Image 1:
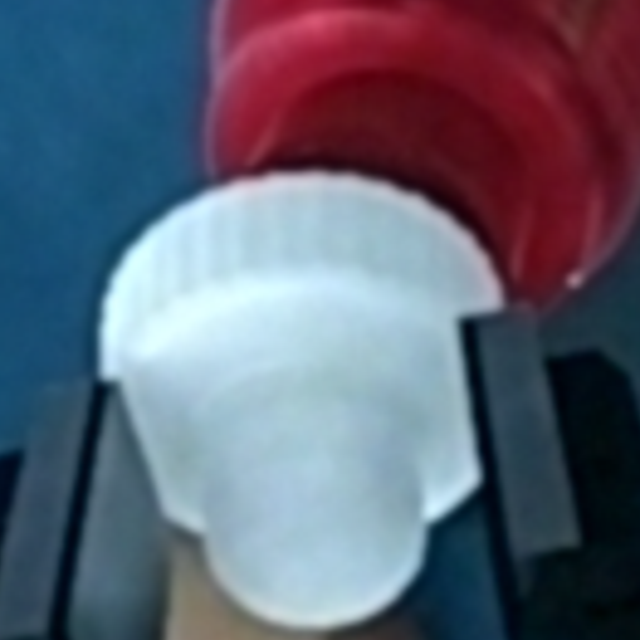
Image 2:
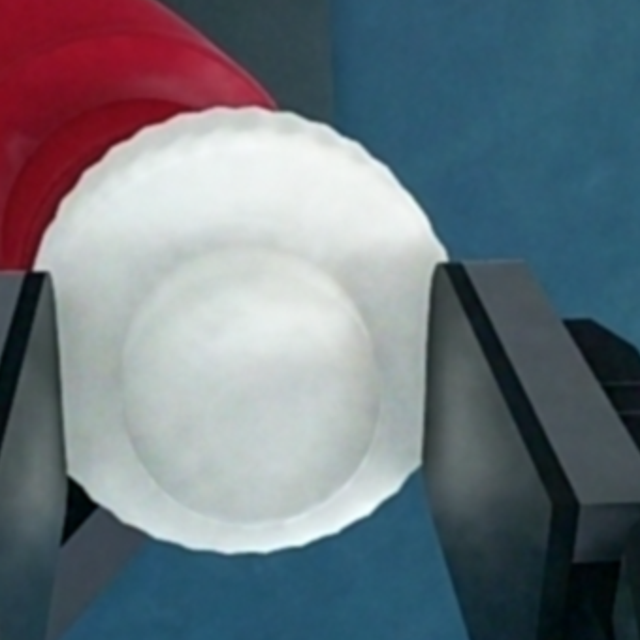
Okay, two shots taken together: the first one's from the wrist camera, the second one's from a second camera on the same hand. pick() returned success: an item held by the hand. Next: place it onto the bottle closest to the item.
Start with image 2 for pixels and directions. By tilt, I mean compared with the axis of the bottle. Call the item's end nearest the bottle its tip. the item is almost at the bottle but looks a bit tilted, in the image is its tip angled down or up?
its tip is angled down.
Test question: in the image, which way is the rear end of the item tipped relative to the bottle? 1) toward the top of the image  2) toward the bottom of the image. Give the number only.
1
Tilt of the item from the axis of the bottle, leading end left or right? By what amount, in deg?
right, 15°
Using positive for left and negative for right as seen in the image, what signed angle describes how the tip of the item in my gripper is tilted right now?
-15°
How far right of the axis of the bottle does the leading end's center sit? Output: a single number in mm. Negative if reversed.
3
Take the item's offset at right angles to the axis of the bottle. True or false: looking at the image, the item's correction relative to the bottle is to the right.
False
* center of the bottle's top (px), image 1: (369, 253)
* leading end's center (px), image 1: (303, 328)
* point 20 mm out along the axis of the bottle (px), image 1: (319, 374)
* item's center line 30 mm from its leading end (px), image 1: (316, 566)
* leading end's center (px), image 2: (238, 314)
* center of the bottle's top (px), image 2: (167, 269)
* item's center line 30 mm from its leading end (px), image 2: (254, 414)
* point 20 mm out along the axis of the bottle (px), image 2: (226, 344)
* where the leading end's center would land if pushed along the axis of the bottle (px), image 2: (199, 268)
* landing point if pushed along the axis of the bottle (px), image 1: (337, 252)
